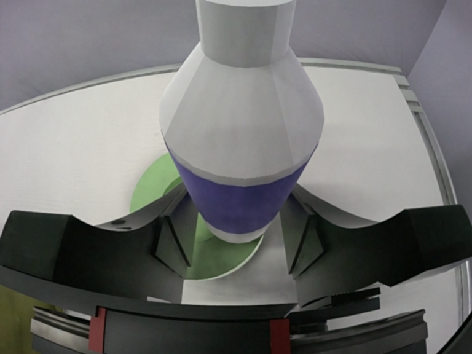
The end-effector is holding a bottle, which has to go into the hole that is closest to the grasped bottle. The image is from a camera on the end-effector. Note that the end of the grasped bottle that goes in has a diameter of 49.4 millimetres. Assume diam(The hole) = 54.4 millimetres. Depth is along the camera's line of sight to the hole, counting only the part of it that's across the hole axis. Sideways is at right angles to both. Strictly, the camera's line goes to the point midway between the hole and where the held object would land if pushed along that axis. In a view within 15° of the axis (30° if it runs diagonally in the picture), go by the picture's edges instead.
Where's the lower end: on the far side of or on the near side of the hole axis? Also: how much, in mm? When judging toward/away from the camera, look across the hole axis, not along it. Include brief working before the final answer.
Lower end at (237, 207), hole at (194, 205)
Gap along the axis ≈ 6.1 mm
Pushed straight in, it lands at (238, 209)
Its miss has a component of 23.7 px to the near side
Scale that way ≈ 1.31 px/mm
Offset = 23.7 / 1.31 = 18.1 mm
So: 18.1 mm to the near side
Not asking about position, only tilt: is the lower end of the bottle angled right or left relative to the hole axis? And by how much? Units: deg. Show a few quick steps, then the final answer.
Lower end at (237, 207)
50 mm back along its center line: (239, 177)
If it were straight, that would be at (231, 177)
The difference has a component of 6.6 px right
At about 2.02 px/mm, that's 6.6 / 2.02 = 3.3 mm
Its tail end leans asin(3.3 / 50) = 4° that way, so its lower end points left
So: 4° left
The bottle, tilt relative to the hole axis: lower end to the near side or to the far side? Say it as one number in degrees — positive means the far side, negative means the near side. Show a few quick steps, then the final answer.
If it were straight, the bottle would be seen about 18° from end-on
It's seen about 17° from end-on
Its tail end leans 18 - 17 = 1° to the near side, so its lower end points to the far side
So: 1
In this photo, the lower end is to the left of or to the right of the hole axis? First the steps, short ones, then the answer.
Lower end at (237, 207), hole at (194, 205)
Gap along the axis ≈ 6.1 mm
Pushed straight in, it lands at (238, 209)
Its miss has a component of 37.5 px right
Scale that way ≈ 1.39 px/mm
Offset = 37.5 / 1.39 = 27.0 mm
So: Right
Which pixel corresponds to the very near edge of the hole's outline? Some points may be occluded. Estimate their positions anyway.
(210, 238)
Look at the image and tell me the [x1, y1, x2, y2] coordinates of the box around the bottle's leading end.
[201, 174, 273, 243]
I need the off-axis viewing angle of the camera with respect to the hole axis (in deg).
22
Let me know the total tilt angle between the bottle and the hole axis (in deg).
4
